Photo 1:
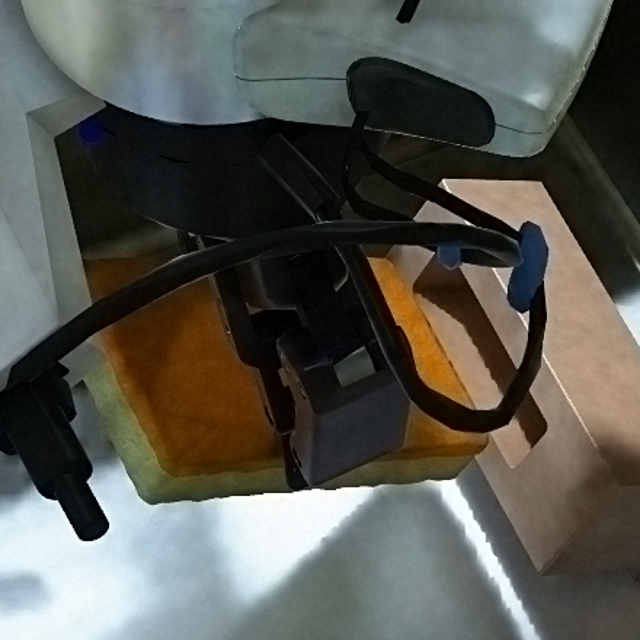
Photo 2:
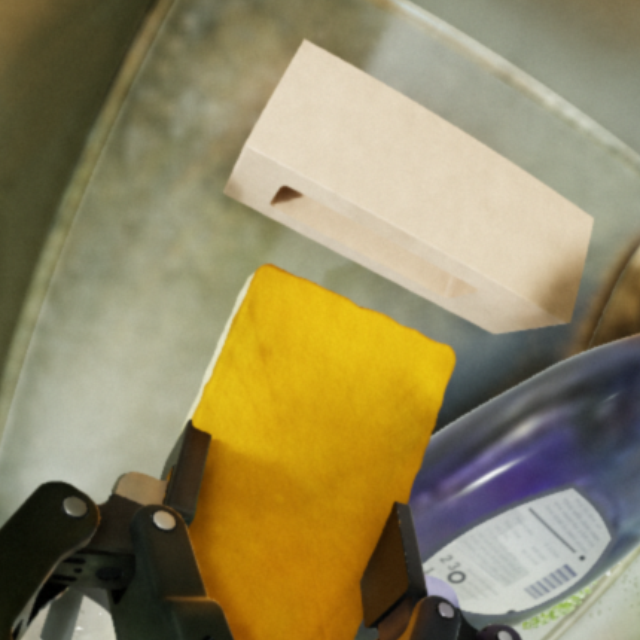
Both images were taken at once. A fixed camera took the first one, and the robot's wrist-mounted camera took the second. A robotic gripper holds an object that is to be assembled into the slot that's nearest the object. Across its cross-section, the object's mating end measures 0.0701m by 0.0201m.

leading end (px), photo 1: [427, 367]
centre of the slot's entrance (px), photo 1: [477, 355]
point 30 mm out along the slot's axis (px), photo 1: [400, 357]
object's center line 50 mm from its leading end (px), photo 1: [296, 372]
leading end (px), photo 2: [357, 309]
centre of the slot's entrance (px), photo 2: [374, 247]
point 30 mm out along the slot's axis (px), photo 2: [339, 332]
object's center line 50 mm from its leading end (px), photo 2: [299, 461]
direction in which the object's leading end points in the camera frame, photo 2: [0.35, -0.87, 0.34]
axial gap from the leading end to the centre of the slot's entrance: 20.5 mm
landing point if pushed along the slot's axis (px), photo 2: [380, 252]
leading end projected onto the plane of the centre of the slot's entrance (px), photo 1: [480, 365]
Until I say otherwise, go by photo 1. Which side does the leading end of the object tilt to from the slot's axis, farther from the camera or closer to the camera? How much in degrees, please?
farther, 2.0 degrees
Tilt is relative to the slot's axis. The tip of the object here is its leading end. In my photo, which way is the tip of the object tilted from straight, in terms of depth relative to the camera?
Away from the camera
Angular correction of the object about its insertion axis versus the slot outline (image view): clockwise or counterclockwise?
counterclockwise
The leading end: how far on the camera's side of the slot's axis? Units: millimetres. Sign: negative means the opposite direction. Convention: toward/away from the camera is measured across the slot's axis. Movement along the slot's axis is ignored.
+0.8
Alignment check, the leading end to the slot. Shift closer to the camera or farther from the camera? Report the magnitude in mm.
farther, 0.8 mm
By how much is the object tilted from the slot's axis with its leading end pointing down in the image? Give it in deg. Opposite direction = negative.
-0.4
